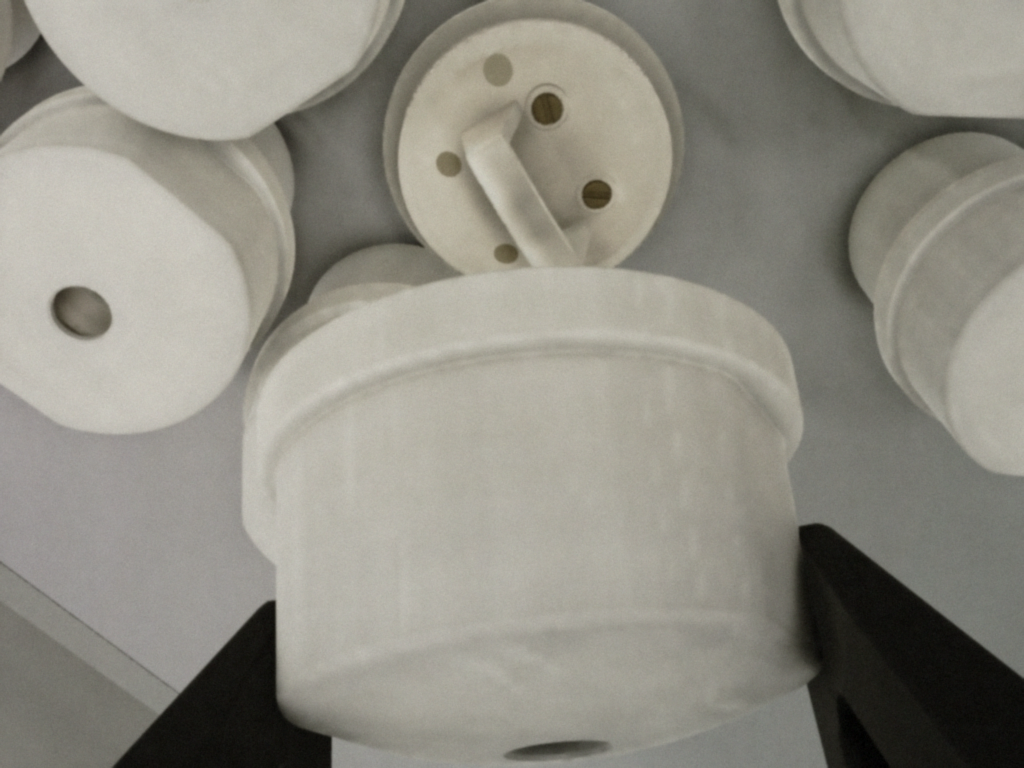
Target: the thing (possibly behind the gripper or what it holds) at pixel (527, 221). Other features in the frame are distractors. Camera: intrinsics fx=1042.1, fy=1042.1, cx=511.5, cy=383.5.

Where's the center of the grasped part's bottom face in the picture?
(526, 414)

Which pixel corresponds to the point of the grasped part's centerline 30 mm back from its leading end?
(557, 736)

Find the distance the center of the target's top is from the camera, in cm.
14.8 cm

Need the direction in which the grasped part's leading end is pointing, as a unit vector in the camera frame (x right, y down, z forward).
[-0.08, -0.88, 0.47]

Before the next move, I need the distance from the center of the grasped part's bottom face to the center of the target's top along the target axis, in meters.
0.0521 m

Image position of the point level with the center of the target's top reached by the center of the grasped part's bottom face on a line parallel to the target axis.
(513, 223)

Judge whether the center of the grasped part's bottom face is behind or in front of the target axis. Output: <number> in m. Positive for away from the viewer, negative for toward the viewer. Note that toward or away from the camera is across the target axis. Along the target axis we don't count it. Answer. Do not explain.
0.0002

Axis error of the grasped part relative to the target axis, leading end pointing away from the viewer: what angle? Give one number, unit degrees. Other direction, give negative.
-33
